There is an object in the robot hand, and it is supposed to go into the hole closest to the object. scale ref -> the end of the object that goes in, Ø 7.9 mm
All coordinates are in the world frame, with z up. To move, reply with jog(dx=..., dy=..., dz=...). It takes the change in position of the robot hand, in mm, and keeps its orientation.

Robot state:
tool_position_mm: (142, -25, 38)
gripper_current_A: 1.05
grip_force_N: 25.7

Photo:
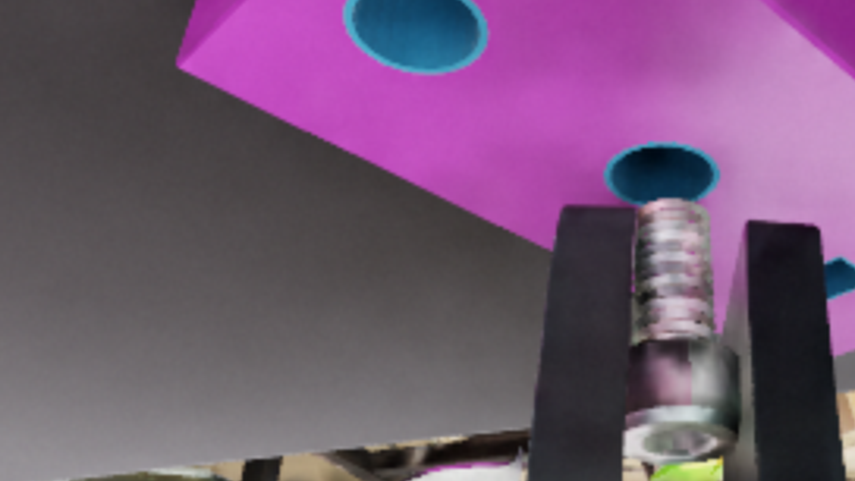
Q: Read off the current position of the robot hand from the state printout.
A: (142, -25, 38)

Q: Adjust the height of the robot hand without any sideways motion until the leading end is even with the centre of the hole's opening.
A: jog(dx=0, dy=0, dz=-11)
